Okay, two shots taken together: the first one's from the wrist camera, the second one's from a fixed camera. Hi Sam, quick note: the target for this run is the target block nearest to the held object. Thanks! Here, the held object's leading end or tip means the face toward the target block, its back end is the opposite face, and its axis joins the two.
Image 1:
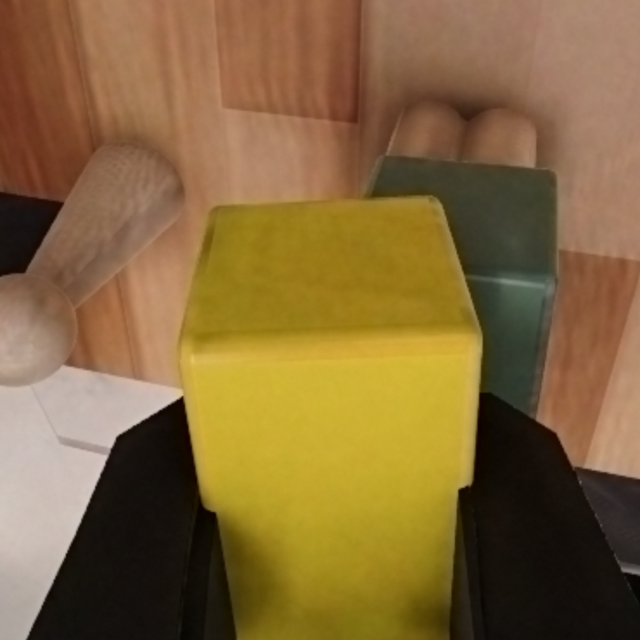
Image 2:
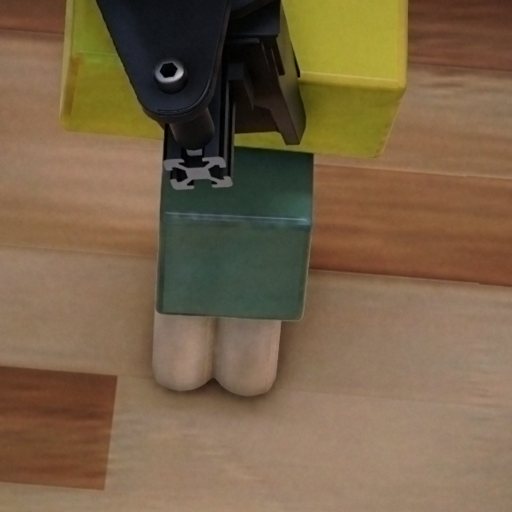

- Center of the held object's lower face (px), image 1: (332, 384)
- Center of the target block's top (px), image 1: (440, 347)
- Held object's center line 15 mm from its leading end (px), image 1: (335, 465)
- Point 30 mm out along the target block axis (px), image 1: (408, 532)
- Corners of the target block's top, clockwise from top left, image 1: (337, 253), (562, 281), (535, 433), (341, 401)
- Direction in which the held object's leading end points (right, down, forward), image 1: [0.00, -0.48, 0.88]
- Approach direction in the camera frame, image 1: [0.25, -0.54, 0.80]
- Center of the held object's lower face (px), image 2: (223, 80)
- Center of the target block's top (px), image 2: (238, 162)
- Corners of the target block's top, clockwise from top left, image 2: (165, 100), (316, 109), (313, 225), (157, 216)
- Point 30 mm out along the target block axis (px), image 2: (246, 49)
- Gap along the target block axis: 6.8 mm
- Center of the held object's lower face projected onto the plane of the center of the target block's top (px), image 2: (221, 105)
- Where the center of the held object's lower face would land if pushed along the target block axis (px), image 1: (342, 351)
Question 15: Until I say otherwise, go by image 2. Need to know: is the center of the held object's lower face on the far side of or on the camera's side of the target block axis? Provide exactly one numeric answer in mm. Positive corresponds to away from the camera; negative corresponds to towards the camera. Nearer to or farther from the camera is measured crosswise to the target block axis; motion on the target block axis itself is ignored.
14.1
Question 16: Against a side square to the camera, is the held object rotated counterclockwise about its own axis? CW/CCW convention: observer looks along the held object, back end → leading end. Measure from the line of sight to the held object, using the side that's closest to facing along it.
Yes
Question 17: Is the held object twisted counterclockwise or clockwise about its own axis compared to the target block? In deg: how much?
1 deg counterclockwise
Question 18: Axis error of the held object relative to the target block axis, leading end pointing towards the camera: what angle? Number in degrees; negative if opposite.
-15
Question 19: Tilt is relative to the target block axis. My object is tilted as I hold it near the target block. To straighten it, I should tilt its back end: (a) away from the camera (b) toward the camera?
a
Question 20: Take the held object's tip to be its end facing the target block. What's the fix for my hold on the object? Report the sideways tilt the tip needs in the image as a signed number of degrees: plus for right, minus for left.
5°
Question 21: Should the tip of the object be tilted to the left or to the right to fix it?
The tip should be tilted to the right.
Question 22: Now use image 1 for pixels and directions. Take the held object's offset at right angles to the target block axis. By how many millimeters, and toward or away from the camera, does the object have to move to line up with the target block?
5.8 mm toward the camera.
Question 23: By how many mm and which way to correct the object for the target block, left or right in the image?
13.5 mm right
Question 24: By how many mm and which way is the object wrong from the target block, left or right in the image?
13.5 mm left
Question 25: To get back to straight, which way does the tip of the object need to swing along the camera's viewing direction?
Toward the camera
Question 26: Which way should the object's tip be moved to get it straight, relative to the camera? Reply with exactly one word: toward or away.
toward
